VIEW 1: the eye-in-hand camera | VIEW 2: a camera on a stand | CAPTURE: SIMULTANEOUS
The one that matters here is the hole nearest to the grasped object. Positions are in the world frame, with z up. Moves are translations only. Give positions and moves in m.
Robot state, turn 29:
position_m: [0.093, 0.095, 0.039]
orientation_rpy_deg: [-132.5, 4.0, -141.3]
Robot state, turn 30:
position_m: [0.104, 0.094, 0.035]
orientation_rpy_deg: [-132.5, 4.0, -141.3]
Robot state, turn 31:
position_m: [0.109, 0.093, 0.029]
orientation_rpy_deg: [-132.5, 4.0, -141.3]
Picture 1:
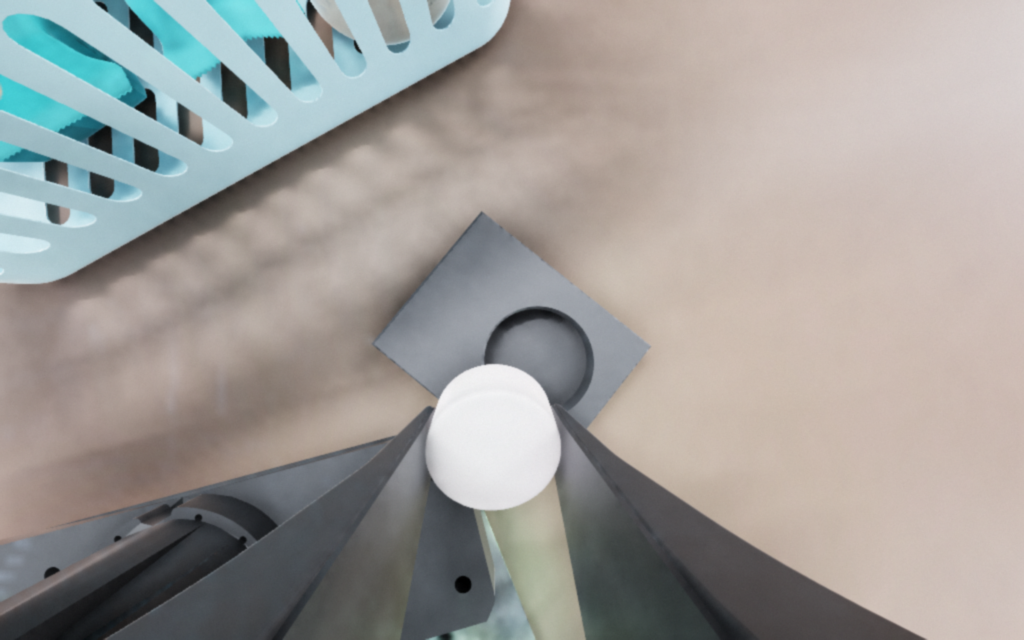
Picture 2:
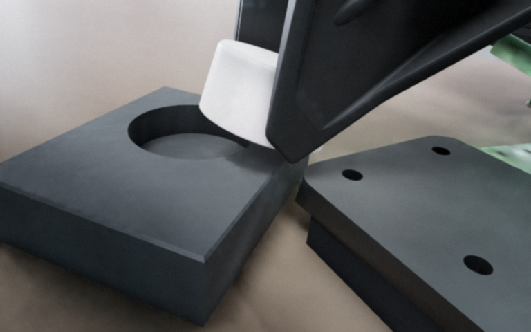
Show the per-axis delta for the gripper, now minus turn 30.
[0.005, -0.001, -0.006]
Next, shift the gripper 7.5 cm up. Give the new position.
[0.109, 0.093, 0.104]
